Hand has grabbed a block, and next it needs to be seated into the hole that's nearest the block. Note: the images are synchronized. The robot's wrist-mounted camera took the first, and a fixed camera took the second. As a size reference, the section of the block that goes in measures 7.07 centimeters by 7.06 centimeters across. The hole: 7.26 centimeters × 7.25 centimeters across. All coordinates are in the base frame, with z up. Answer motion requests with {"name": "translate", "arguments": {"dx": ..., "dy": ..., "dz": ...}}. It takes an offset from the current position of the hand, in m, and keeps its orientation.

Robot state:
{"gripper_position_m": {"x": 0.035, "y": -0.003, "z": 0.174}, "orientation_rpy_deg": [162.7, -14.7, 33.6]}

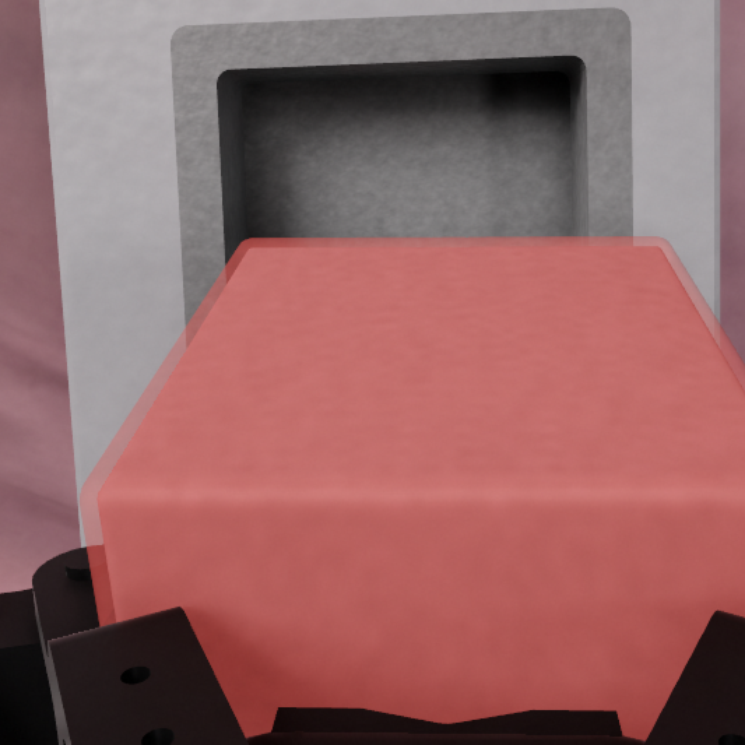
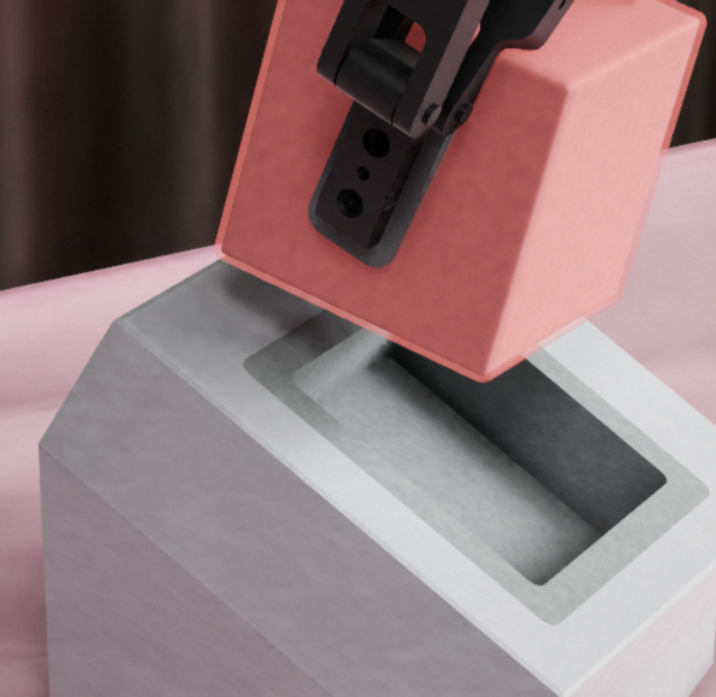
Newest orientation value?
[162.7, -14.7, 33.6]

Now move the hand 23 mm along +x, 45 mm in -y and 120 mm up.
{"name": "translate", "arguments": {"dx": 0.023, "dy": -0.045, "dz": 0.120}}
